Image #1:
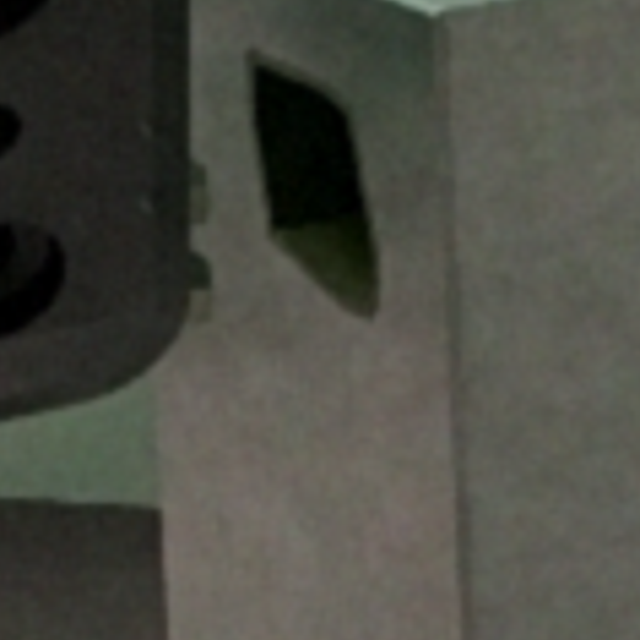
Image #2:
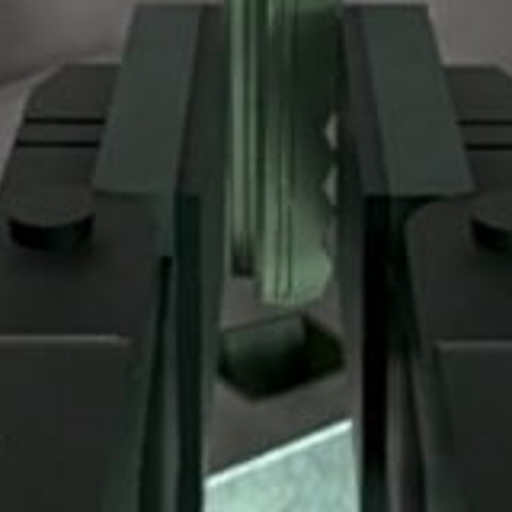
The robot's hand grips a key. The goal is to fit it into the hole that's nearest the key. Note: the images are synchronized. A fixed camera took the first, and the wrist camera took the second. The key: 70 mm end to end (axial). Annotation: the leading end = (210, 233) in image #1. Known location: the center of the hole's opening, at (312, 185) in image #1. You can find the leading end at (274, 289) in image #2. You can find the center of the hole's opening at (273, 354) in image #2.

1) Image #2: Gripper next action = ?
Swing the key's tail end 9 degrees left, pivoting on its leading end. Shift the key 2.2 mm to the near side. Then guide it straight in.
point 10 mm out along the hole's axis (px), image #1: (117, 225)
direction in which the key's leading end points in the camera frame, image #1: [0.95, -0.04, 0.31]
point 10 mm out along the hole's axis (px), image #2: (256, 251)
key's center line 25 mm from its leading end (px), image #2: (279, 19)
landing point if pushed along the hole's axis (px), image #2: (282, 334)
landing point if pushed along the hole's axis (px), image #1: (297, 215)
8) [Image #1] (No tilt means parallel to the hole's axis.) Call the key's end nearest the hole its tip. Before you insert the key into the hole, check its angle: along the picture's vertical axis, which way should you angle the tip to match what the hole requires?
Up
